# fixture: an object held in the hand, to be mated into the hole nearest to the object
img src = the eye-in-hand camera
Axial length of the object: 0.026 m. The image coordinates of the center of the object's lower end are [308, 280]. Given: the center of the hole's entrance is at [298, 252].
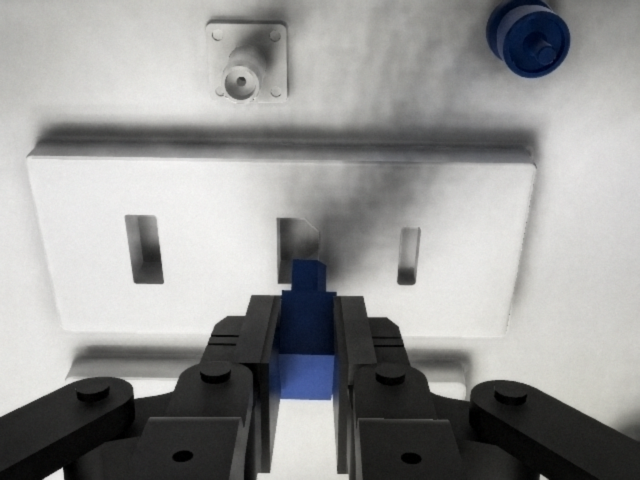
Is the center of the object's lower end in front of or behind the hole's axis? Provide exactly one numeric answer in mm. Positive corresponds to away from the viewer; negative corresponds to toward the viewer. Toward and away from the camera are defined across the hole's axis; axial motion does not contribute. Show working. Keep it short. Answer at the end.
Leading end at [308, 280], hole at [298, 252]
Gap along the axis ≈ 4.4 mm
Pushed straight in, it lands at [308, 270]
Its miss has a component of 18.0 px away from the viewer
Scale that way ≈ 3.47 px/mm
Offset = 18.0 / 3.47 = 5.2 mm
Answer: +5.2
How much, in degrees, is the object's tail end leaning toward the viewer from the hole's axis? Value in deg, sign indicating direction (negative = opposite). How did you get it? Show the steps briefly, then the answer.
If it were straight, the object would be seen about 33° from end-on
It's seen about 55° from end-on
Its tail end leans 55 - 33 = 22° away from the viewer, so its leading end points toward the viewer
Answer: -22
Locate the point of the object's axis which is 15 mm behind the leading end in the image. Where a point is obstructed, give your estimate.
[307, 333]
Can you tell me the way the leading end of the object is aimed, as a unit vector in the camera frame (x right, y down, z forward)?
[0.01, -0.78, 0.63]
